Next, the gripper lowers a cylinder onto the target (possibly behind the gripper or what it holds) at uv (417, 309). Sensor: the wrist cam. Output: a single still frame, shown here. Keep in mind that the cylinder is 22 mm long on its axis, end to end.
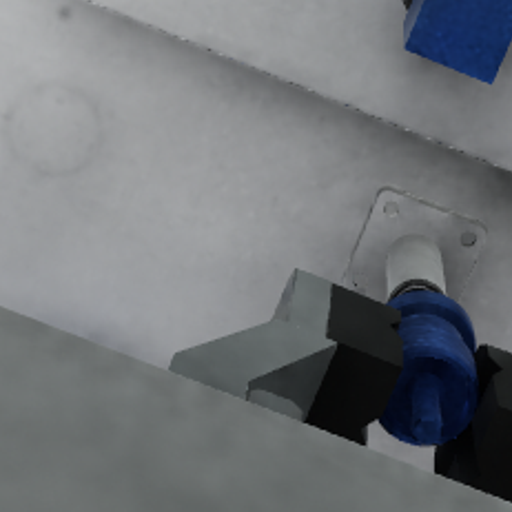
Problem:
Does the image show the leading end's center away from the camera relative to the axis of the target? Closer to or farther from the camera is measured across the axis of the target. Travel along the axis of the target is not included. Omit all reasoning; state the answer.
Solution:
yes
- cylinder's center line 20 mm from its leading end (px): (427, 423)
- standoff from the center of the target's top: 1.4 mm
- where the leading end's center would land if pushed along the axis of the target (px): (421, 332)
